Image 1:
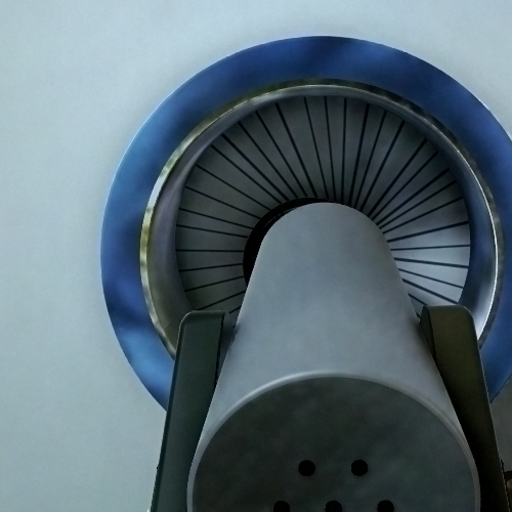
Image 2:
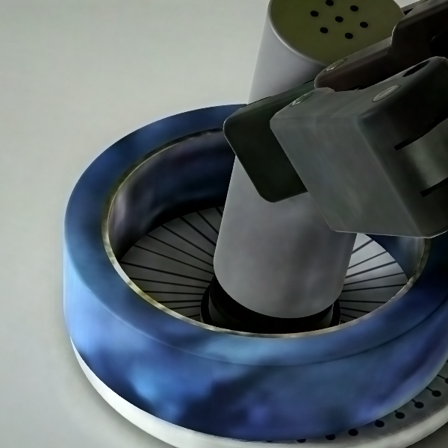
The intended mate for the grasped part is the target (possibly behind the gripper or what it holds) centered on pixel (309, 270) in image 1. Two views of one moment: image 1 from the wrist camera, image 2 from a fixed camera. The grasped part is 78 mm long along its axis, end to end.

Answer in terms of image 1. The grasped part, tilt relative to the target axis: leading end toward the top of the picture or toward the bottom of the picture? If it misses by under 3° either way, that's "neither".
up
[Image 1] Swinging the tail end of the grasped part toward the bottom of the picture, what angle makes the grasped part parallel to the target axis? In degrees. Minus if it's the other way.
-7.6
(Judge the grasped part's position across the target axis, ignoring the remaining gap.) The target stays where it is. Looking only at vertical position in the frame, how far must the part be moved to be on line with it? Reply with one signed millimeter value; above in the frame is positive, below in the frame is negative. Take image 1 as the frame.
-1.0 mm
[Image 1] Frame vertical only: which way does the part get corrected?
Toward the bottom
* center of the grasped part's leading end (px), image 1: (324, 268)
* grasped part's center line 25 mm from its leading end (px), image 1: (326, 311)
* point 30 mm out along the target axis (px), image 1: (304, 301)
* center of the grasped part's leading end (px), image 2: (278, 269)
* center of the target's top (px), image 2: (272, 289)
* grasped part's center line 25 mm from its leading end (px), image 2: (297, 194)
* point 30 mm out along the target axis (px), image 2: (278, 191)
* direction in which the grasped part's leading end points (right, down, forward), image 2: [-0.16, 0.69, 0.71]
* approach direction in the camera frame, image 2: [-0.05, 0.75, 0.66]
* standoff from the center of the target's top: 3.2 mm
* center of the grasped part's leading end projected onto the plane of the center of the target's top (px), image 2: (278, 279)
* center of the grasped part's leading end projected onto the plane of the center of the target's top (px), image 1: (324, 266)
